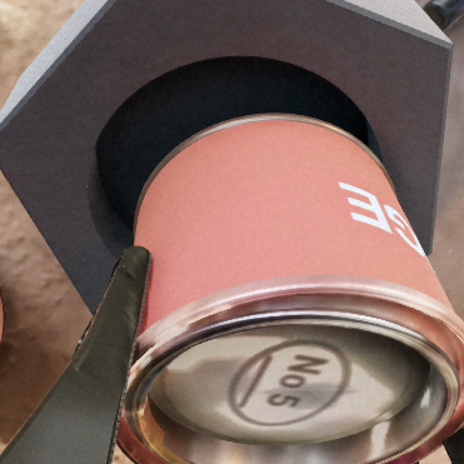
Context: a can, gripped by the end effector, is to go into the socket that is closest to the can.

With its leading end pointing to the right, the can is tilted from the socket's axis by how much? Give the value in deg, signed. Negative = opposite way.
0.8
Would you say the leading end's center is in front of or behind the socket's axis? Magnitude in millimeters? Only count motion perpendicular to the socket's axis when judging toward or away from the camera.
12 mm behind
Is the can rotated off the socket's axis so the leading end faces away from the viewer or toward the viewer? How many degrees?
2.5 deg away
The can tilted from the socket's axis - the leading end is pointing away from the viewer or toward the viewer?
Away
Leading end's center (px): x=266, y=239
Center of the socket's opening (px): x=238, y=207
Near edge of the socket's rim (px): x=217, y=56
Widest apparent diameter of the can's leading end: 264 px
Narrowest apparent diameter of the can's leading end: 213 px
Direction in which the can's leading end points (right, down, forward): [-0.06, -0.69, 0.72]
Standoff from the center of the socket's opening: 2 mm
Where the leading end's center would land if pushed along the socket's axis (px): x=265, y=235
